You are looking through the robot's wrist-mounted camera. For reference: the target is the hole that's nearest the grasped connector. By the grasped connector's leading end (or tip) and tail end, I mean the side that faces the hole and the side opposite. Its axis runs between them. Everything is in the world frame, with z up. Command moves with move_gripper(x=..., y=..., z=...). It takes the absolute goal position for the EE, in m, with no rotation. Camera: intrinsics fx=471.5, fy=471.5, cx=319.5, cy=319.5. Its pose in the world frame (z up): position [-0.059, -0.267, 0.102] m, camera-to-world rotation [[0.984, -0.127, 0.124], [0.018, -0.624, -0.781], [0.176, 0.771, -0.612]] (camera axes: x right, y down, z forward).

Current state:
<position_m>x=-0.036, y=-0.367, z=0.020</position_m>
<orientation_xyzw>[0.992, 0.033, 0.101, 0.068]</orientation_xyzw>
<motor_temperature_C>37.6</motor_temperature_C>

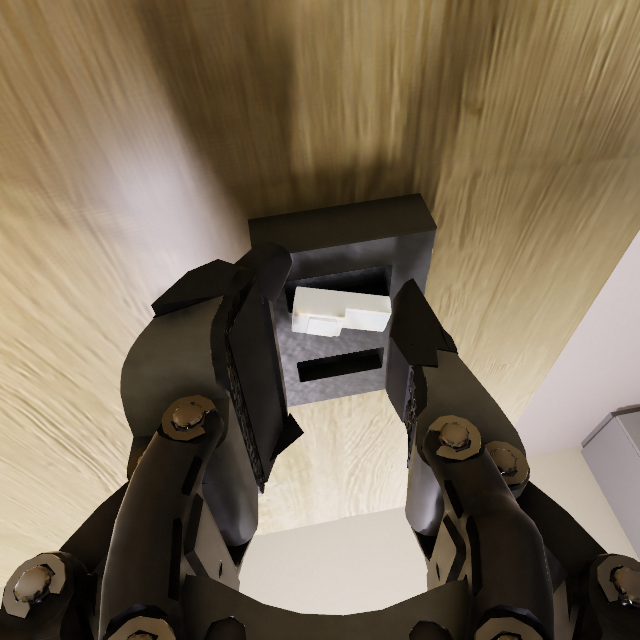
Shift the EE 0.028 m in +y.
move_gripper(x=-0.036, y=-0.339, z=0.020)
